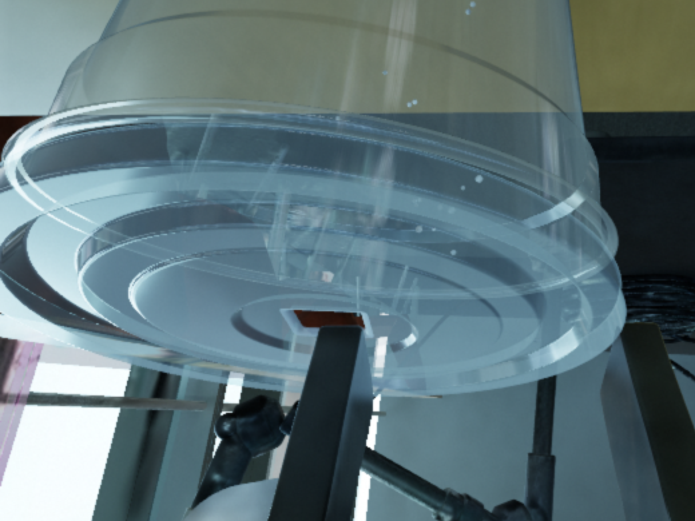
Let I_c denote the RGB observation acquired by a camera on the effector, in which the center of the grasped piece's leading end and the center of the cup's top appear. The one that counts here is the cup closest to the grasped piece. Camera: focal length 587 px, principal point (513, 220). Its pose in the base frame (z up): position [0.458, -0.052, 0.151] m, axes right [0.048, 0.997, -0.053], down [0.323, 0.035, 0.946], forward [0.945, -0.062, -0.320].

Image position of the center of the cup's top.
(345, 246)
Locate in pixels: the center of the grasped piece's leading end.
(332, 302)
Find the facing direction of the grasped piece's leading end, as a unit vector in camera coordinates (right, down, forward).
[0.00, -0.87, 0.49]
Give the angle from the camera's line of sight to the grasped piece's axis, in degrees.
70 degrees
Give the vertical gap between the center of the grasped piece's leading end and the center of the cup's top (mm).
10 mm
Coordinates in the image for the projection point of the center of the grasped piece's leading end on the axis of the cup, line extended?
(336, 302)
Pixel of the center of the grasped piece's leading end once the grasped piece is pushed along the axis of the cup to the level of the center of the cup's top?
(341, 246)
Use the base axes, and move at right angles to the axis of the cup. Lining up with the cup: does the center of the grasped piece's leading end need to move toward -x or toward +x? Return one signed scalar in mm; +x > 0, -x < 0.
0
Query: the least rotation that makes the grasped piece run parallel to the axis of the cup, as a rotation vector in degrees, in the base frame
[3, 10, 0]
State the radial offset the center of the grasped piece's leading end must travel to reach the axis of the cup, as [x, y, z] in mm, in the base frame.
[-0.1, 0.7, 0.0]
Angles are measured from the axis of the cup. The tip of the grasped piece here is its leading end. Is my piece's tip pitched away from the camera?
Yes.
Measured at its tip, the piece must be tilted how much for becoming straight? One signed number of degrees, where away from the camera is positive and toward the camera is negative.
-11°
